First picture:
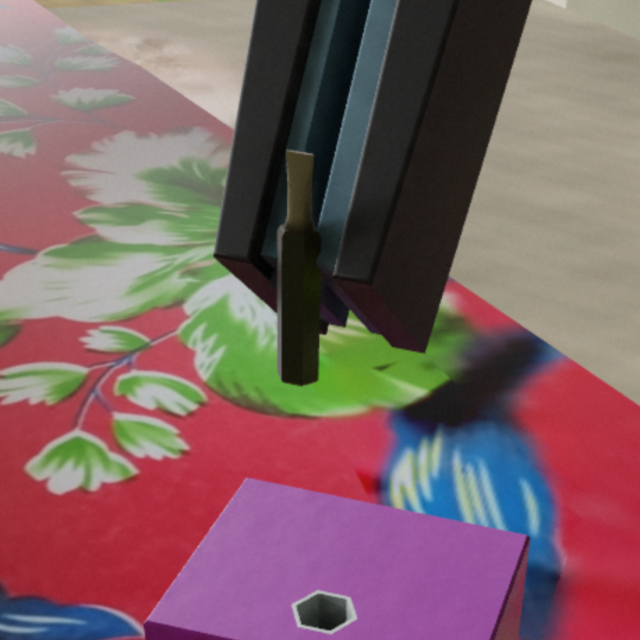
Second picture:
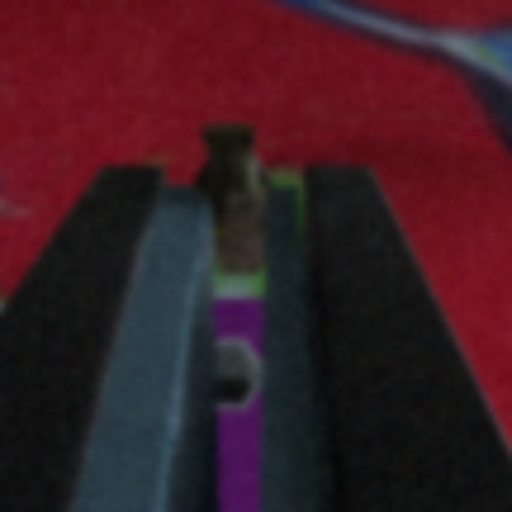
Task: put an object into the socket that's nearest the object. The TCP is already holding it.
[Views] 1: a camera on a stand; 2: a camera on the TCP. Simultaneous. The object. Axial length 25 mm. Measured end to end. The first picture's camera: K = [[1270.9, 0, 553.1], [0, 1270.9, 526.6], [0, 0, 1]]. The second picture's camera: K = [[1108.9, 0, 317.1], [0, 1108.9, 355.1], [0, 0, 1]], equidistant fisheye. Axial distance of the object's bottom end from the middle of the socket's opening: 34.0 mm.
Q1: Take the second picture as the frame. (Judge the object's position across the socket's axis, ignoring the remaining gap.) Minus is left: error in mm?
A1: 2.7 mm
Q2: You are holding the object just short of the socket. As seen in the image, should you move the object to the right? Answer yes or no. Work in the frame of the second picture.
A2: No
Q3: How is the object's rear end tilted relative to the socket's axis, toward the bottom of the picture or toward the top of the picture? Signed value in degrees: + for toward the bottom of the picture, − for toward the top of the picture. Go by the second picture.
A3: 4.7
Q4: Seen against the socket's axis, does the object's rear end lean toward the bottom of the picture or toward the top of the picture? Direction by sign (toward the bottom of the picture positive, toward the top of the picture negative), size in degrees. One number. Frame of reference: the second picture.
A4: 4.7
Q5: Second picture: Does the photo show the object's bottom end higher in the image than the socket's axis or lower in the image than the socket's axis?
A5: higher
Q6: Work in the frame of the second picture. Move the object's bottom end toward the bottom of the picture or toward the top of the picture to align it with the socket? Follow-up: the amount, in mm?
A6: 1.0 mm down
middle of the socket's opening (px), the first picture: [324, 611]
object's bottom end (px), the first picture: [297, 379]
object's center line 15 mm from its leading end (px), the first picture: [299, 248]
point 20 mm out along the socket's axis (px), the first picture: [324, 482]
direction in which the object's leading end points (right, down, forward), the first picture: [-0.12, 0.84, 0.53]
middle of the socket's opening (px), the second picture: [224, 374]
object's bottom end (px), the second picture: [239, 252]
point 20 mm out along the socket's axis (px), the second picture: [214, 319]
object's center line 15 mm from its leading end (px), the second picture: [233, 188]
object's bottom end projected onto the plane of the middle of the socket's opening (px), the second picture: [250, 365]
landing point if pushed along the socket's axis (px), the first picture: [301, 612]
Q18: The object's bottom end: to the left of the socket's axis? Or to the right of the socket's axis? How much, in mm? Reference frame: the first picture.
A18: 2.8 mm left
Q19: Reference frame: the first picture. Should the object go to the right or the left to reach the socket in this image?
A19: The right
